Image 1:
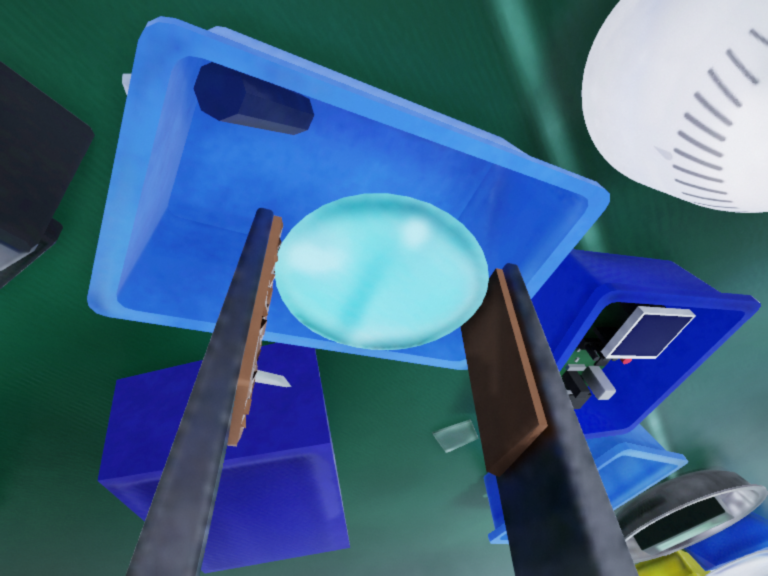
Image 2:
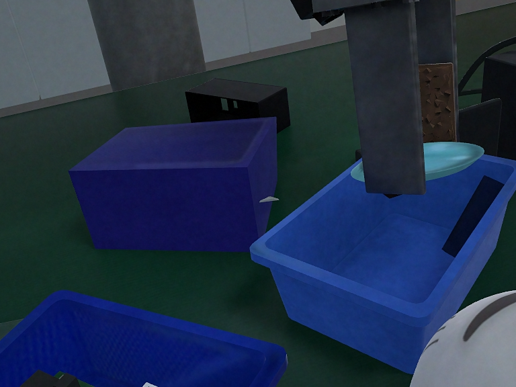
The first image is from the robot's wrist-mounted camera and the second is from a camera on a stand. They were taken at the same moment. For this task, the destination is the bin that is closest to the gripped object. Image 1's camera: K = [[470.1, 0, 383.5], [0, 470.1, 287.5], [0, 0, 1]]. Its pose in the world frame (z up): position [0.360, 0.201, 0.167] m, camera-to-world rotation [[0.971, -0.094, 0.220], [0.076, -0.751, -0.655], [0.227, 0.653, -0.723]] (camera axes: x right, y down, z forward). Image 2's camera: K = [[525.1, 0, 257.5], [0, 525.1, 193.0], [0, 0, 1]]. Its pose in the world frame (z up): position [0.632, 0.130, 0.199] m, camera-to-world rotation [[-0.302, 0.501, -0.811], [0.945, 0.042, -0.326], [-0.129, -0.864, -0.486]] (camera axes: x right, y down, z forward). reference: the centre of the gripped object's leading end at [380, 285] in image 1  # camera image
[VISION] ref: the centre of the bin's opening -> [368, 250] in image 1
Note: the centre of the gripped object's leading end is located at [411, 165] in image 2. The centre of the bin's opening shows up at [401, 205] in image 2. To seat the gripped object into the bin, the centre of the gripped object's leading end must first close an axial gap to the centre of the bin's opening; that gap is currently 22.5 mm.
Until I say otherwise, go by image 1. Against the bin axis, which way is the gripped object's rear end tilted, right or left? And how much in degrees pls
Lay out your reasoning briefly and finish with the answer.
Leading end at [380, 285]
10 mm back along its center line: [381, 313]
If it were straight, that would be at [388, 310]
The difference has a component of 7.8 px left
At about 3.83 px/mm, that's 7.8 / 3.83 = 2.0 mm
Its rear end leans asin(2.0 / 10) = 12° that way, so its leading end points right
=> left, 12°

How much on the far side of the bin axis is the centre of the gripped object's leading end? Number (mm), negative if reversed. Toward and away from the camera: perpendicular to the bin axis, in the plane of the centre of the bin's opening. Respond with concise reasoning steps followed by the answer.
Image 1: leading end at [380, 285], bin at [368, 250]
Image 2: leading end at [411, 165], bin at [401, 205]
Let g be the gap along the axis, d the offset away from image 1's camera, and s the offset to the right in image 1
s ≈ 0.0 mm
In image 1 it looks 10.1 mm out along the axis: 0.63 g + 0.78 d = 10.1
In image 2 it looks 19.9 mm out along the axis: 0.85 g - 0.12 d - 0.51 s = 19.9
Solving: g = 22.7 mm, d = -5.4 mm
=> -5.4

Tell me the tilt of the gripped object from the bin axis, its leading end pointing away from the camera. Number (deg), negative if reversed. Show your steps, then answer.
Leading end at [380, 285]
10 mm back along its center line: [381, 313]
If it were straight, that would be at [388, 310]
The difference has a component of 1.4 px farther from the camera
At about 2.64 px/mm, that's 1.4 / 2.64 = 0.5 mm
Its rear end leans asin(0.5 / 10) = 3° that way, so its leading end points closer to the camera
=> -3
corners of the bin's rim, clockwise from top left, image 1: [175, 22], [594, 202], [463, 362], [116, 305]
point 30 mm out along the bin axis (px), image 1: [391, 316]
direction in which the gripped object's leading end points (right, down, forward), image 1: [-0.04, -0.74, 0.67]
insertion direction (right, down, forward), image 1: [-0.23, -0.65, 0.72]
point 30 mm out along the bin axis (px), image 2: [401, 153]
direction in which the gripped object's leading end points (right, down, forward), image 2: [0.18, 0.94, 0.29]
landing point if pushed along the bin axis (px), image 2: [411, 203]
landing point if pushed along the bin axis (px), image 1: [364, 238]

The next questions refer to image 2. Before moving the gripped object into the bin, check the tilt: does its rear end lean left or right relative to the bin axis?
left

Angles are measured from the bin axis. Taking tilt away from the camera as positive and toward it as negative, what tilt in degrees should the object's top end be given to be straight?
-11°

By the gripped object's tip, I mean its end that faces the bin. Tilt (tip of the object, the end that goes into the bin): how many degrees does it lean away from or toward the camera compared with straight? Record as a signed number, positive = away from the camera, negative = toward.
-11°
